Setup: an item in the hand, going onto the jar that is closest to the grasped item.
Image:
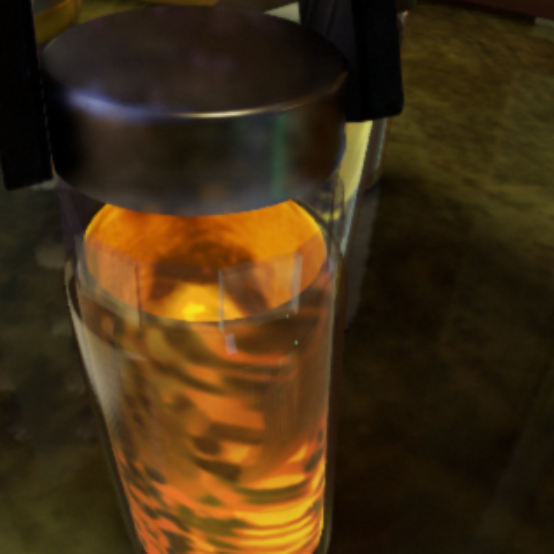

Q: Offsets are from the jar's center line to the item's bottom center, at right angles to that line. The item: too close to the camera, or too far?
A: Too far
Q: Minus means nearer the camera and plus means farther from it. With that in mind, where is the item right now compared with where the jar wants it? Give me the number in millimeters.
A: +11.4 mm
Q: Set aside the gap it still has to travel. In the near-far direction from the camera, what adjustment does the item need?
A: Move it nearer the camera.
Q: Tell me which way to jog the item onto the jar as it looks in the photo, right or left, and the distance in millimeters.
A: Right, 1.5 millimeters
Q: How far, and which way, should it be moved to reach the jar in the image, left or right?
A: 1.5 mm right
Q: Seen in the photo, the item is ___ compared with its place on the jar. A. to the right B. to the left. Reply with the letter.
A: B
